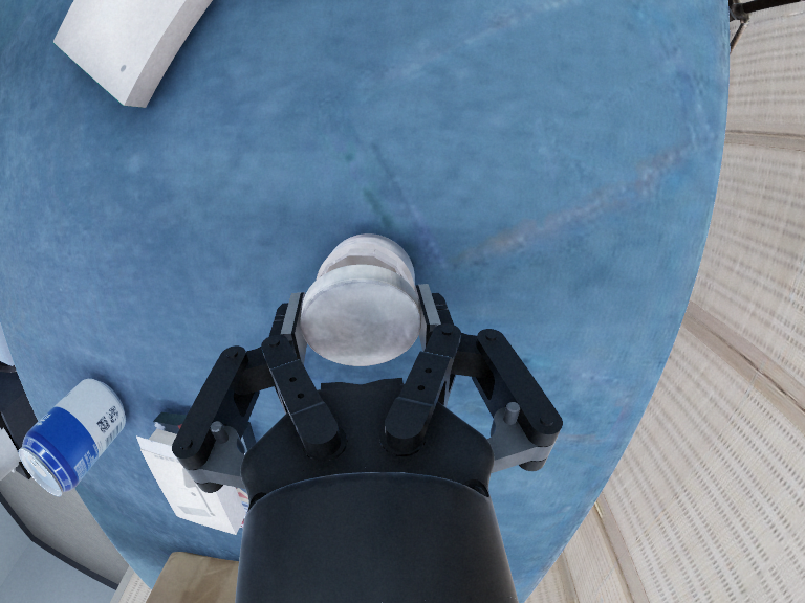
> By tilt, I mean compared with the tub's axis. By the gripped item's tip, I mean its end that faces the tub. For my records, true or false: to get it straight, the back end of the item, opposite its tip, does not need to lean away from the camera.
True

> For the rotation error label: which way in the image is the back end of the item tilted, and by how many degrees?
Right, 14°

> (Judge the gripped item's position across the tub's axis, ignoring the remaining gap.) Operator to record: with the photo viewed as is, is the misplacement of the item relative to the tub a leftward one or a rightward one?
Rightward

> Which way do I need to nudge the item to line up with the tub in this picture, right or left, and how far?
Left, 1.5 mm

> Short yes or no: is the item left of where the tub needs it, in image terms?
No
